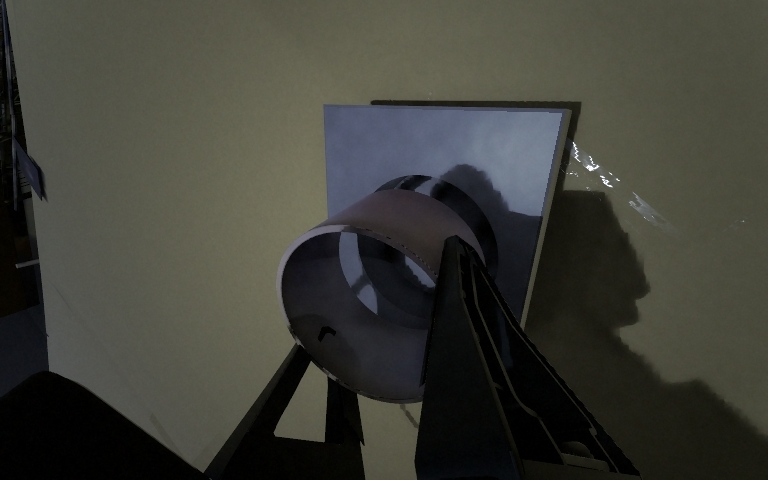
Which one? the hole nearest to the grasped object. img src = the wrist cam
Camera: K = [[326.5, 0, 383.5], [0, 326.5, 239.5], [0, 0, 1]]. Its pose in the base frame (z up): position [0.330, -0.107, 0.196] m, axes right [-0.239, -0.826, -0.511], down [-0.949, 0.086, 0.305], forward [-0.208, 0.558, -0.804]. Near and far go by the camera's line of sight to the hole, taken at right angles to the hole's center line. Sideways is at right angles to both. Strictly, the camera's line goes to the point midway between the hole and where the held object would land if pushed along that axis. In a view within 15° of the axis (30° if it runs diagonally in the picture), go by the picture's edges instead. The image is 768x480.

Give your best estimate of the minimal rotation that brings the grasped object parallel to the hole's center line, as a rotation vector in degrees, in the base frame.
[-5, 6, 0]
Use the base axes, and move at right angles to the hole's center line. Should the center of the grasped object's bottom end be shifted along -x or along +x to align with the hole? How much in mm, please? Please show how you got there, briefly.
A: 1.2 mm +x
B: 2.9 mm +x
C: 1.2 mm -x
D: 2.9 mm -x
Move toward the bottom of the picture ≈ -1.0 mm, along [-0.87, -0.50, 0.00]
Move to the far side ≈ -4.1 mm, along [-0.50, 0.87, 0.00]
x: -1.0 × -0.87 + -4.1 × -0.5 = 2.9 mm
Answer: B
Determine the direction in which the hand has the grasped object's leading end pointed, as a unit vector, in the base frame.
[0.10, 0.09, -0.99]
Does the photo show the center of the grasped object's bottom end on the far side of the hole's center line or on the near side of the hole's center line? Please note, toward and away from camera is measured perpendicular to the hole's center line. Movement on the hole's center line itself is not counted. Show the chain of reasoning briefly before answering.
Leading end at (403,267), hole at (419,251)
Gap along the axis ≈ 14.4 mm
Pushed straight in, it lands at (415,257)
Its miss has a component of 6.3 px to the far side
Scale that way ≈ 1.54 px/mm
Offset = 6.3 / 1.54 = 4.1 mm
Answer: Far side
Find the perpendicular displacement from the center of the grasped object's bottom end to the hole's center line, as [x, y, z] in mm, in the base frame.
[3.0, -3.0, 0.0]
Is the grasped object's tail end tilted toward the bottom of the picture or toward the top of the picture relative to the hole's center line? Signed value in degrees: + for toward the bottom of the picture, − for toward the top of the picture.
7
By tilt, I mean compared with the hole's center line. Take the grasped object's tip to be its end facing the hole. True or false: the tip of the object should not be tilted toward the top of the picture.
True
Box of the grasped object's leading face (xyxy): [335, 189, 486, 333]
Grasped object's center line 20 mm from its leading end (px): (388,286)
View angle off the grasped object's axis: 36 degrees
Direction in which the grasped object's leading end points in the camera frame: [0.41, -0.39, 0.83]
